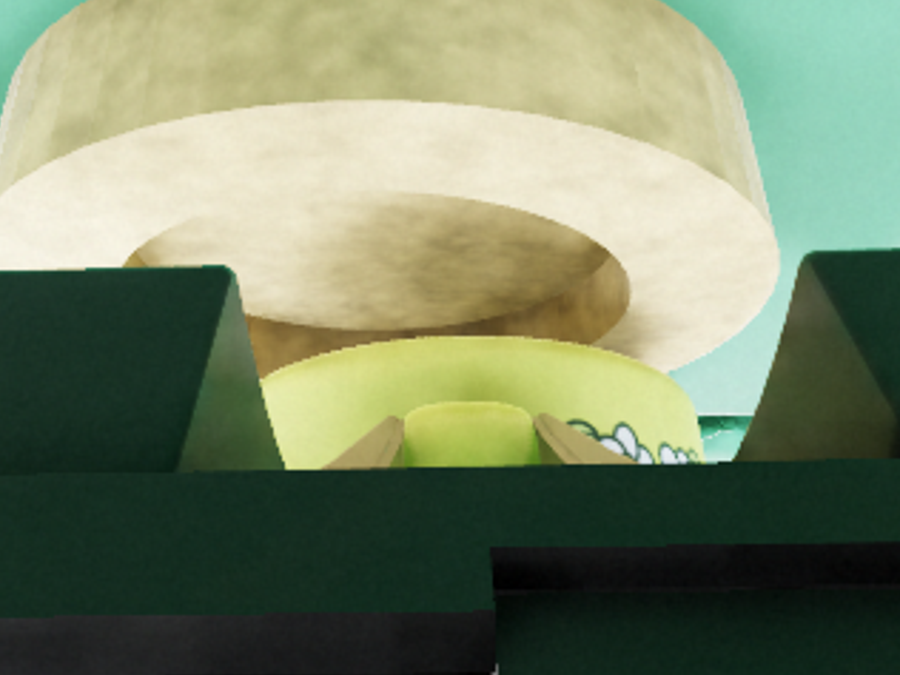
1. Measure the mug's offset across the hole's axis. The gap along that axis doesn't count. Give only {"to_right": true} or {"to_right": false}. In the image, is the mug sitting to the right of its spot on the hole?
{"to_right": true}
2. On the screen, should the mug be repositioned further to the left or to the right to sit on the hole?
It should be repositioned further to the left.
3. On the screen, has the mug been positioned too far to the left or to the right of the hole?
It has been positioned too far to the right.
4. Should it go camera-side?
Yes.
